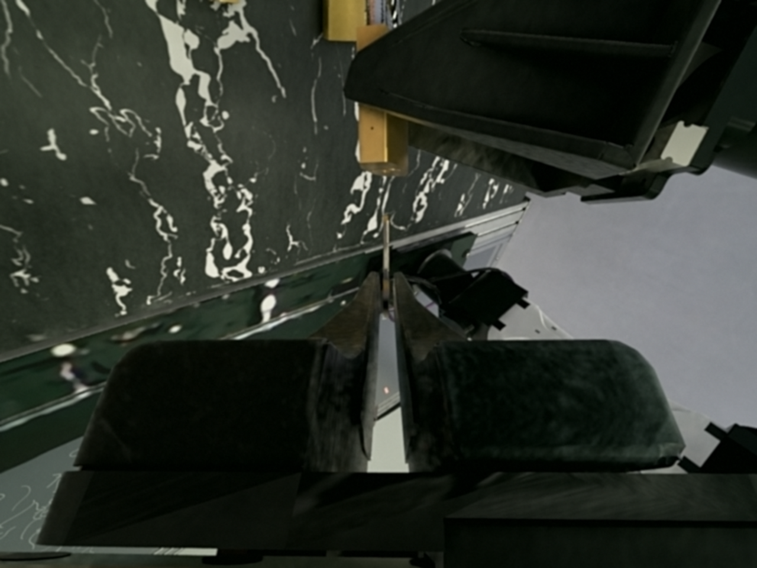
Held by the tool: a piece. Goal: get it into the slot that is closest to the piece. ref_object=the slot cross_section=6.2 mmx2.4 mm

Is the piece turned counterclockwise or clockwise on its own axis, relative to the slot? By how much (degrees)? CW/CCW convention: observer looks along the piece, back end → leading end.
Hard to tell from this view: probably between 39.0° clockwise and 4.0° clockwise. A closer look or another angle would help.

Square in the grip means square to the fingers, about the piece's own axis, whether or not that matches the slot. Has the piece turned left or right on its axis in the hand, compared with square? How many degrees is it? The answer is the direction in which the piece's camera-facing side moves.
Unclear from this view: probably between 19.0° left and 16.0° right. A closer look or another angle would help.

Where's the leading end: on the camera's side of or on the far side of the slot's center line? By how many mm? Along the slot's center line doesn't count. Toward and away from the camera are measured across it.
Hard to tell from this view: somewhere between 5.0 mm to the camera's side and 10.0 mm to the far side. A closer look or another angle would help.
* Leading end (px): x=385, y=215
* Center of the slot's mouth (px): x=386, y=171
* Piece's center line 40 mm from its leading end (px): x=386, y=313

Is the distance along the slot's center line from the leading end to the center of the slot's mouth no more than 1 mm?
No
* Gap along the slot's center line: 16.7 mm
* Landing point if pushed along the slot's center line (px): x=385, y=171
